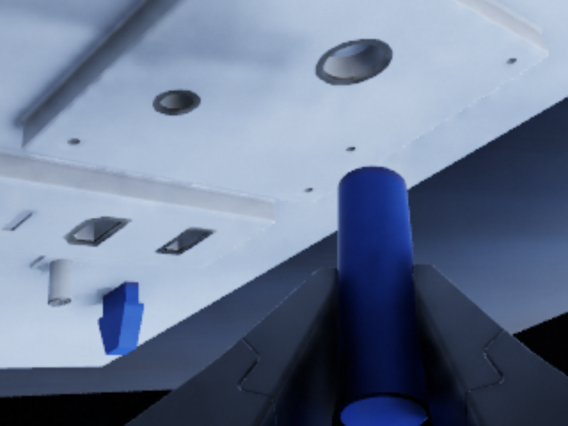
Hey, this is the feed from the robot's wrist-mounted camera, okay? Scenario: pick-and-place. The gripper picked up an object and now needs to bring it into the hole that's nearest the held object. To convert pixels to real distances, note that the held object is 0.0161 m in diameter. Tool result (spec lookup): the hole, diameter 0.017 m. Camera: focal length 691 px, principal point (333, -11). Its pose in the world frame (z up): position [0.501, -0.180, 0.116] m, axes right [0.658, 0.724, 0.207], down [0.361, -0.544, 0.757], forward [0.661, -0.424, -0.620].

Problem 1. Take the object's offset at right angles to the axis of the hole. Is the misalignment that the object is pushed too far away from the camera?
No
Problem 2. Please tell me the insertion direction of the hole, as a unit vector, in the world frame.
[0.00, 0.00, -1.00]
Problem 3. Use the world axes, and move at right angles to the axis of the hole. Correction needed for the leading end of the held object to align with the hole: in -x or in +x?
+x
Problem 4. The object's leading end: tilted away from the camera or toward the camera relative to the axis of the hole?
away
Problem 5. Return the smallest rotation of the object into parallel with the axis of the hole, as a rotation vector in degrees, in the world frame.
[1, 19, 0]
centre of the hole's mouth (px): (354, 62)
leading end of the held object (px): (372, 187)
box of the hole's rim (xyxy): [324, 44, 384, 80]
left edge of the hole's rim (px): (323, 70)
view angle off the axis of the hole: 58.0°
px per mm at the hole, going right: 3.6
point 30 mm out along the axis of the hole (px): (381, 162)
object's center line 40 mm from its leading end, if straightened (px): (420, 376)
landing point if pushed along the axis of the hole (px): (338, 55)
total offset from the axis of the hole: 6.9 mm
